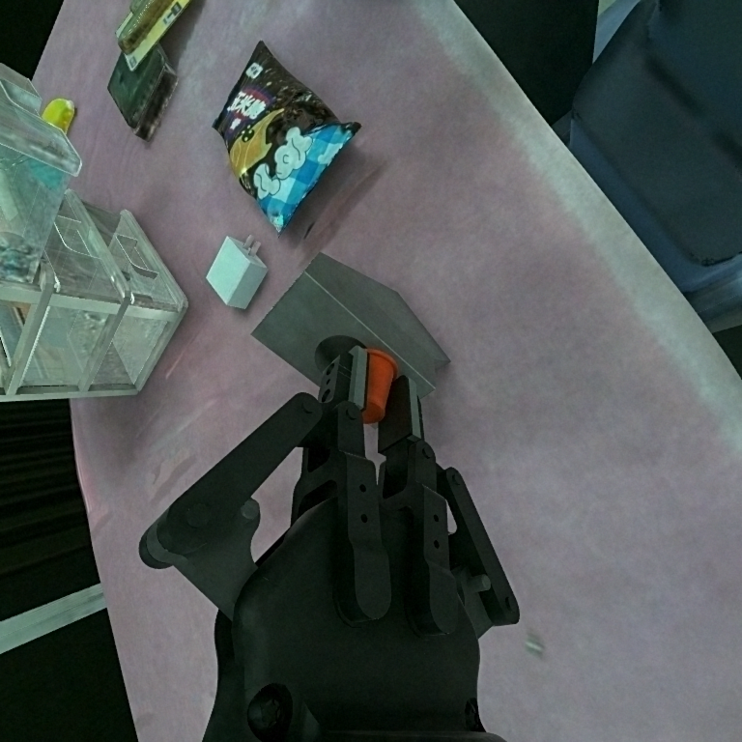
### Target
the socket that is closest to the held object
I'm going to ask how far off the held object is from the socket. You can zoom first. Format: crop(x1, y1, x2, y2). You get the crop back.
crop(270, 280, 450, 460)
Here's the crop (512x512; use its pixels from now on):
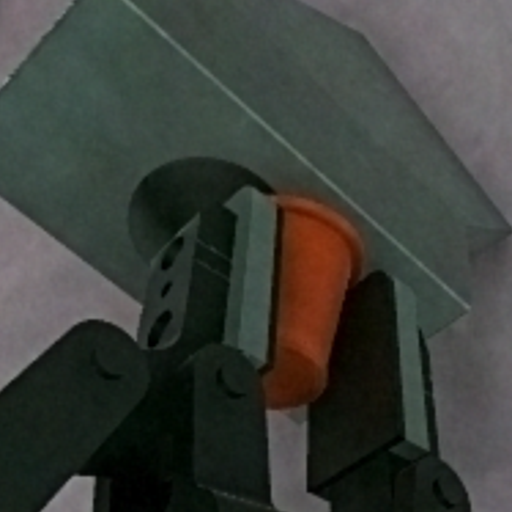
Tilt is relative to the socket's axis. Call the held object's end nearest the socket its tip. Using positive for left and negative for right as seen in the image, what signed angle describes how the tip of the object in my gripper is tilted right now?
3.2°
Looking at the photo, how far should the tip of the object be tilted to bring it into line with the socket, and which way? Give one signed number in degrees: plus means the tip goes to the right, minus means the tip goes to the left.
3.2°
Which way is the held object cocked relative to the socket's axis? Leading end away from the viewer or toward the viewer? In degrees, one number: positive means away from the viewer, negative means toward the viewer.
-13.3
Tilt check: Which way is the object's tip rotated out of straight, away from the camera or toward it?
The tip is rotated 13.3° toward the camera.
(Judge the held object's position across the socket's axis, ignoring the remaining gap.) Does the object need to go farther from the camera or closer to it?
Farther from the camera, by 3.9 mm.
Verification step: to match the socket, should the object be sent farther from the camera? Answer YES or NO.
YES
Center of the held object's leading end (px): (283, 250)
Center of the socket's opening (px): (209, 230)
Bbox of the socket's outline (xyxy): [127, 156, 292, 297]
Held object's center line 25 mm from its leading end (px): (266, 359)
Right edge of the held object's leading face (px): (362, 268)
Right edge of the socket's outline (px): (290, 252)
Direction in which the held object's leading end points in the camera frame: [0.11, -0.76, 0.64]
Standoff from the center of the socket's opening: 5.4 mm
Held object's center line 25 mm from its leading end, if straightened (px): (265, 335)
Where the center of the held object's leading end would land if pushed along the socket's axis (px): (286, 234)
